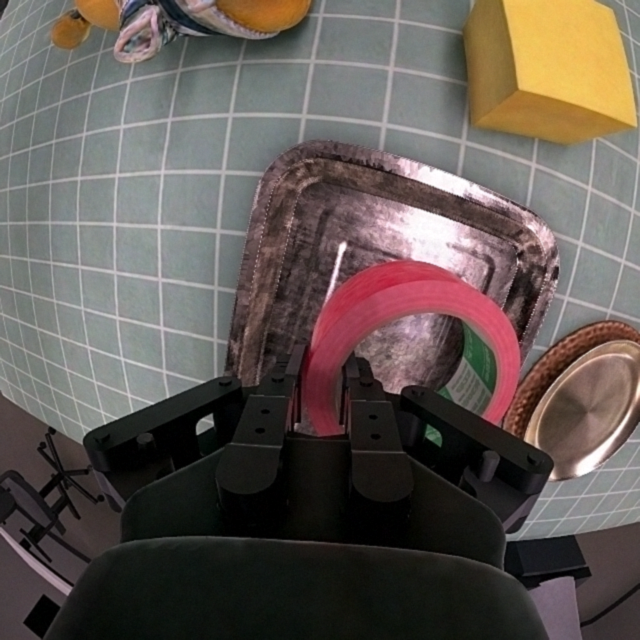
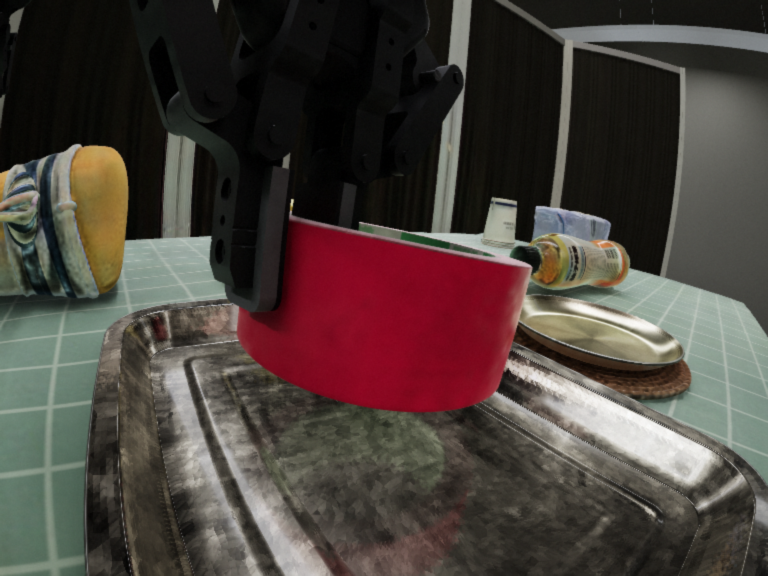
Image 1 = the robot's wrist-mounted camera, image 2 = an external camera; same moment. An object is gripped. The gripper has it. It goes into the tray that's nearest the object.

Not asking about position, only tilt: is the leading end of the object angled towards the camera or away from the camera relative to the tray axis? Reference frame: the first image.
Towards
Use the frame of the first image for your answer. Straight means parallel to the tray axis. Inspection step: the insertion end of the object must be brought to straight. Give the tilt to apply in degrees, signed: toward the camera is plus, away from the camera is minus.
-2°
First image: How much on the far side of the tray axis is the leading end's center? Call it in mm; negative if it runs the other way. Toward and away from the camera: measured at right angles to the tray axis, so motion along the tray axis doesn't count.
-21.6
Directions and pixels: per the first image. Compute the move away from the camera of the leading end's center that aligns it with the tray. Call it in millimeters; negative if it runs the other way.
21.6
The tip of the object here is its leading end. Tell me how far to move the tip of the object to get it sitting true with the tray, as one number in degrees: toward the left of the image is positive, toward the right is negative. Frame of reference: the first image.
-6°
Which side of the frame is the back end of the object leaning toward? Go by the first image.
Right
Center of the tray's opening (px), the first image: (369, 378)
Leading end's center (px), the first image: (402, 351)
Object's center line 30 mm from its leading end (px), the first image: (413, 379)
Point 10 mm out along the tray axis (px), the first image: (369, 386)
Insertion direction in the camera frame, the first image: [0.15, -0.33, 0.93]
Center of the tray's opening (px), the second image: (386, 409)
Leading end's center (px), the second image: (370, 343)
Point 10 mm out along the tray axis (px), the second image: (389, 383)
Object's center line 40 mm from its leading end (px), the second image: (391, 241)
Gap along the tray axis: 10.9 mm
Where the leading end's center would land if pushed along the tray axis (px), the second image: (367, 368)
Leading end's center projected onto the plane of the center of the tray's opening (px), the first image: (400, 343)
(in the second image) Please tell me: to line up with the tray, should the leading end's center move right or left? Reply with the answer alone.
Right
